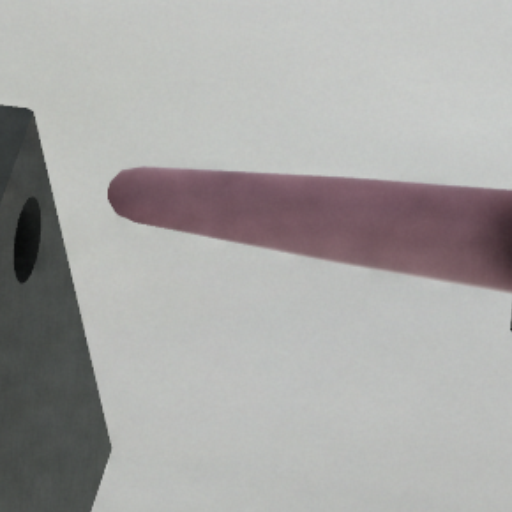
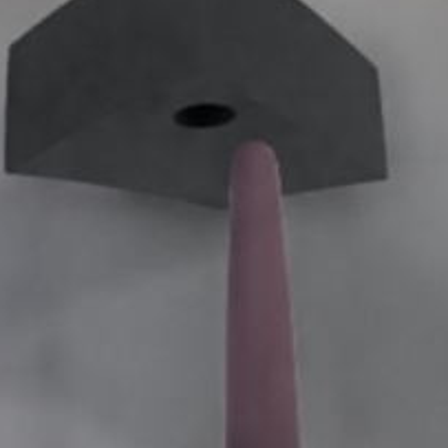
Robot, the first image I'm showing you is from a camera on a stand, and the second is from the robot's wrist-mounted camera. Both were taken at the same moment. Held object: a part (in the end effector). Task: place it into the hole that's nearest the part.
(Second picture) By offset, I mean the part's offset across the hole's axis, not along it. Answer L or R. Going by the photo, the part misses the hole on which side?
R
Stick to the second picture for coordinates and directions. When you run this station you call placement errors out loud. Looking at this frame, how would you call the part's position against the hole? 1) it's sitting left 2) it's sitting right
2
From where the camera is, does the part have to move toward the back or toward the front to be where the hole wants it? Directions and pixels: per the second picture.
back
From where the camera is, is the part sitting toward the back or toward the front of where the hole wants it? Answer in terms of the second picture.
front
